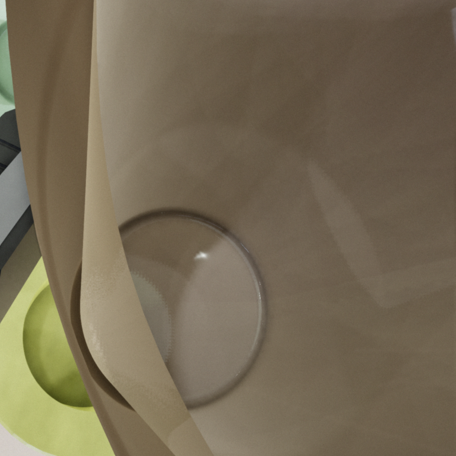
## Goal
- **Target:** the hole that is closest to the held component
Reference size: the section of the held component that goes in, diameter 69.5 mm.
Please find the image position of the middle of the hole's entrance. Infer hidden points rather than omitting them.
[103, 328]
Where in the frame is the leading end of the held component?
[176, 303]
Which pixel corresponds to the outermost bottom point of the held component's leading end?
[173, 418]
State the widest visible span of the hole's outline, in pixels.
158 px
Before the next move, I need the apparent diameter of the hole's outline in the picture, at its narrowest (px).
148 px
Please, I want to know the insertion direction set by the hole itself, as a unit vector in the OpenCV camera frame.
[-0.38, 0.36, 0.85]
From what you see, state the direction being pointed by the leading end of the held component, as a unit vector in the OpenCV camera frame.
[-0.32, 0.34, 0.88]
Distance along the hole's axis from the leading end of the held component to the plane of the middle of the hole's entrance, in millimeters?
Unclear from nearly end-on: probably 76 to 100 mm. A side view would help.
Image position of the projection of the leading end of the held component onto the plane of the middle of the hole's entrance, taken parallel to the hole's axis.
[112, 331]
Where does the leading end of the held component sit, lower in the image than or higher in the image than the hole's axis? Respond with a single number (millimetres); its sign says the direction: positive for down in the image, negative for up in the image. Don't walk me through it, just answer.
+1
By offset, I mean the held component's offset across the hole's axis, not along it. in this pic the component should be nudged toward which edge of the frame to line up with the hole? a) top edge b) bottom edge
a
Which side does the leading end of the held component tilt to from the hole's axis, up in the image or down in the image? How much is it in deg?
Up, 2 deg
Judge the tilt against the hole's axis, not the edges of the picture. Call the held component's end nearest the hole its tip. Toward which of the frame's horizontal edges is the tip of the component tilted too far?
Toward the top edge
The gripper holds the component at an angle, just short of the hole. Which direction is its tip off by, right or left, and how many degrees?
Right, 4 degrees
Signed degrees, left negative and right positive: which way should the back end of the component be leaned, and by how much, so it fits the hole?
+4°
